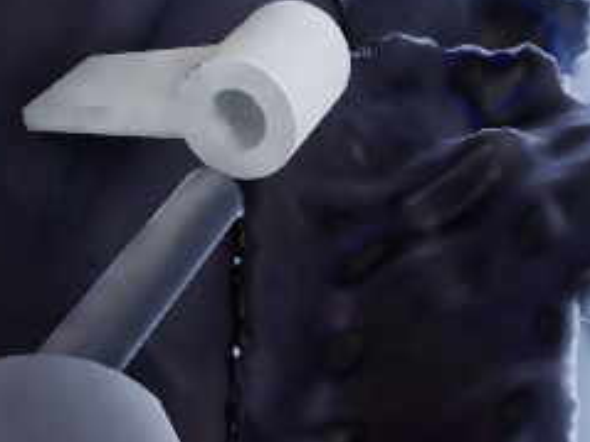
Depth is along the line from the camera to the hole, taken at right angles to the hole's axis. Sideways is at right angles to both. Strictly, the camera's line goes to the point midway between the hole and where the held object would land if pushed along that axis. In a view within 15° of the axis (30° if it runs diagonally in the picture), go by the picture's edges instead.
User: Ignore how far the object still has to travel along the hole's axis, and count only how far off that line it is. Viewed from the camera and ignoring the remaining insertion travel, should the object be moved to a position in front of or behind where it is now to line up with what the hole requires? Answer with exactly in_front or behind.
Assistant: in_front
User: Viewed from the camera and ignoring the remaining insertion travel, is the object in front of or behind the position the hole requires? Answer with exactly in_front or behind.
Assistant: behind
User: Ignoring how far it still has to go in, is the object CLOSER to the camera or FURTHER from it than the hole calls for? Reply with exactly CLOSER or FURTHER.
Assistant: FURTHER
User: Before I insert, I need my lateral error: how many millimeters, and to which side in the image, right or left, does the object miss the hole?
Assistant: 6.6 mm, right
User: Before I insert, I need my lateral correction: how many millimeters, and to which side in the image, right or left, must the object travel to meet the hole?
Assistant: 6.6 mm, left
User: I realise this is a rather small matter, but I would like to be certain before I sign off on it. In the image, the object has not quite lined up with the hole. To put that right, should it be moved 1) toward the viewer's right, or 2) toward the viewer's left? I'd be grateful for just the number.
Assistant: 2
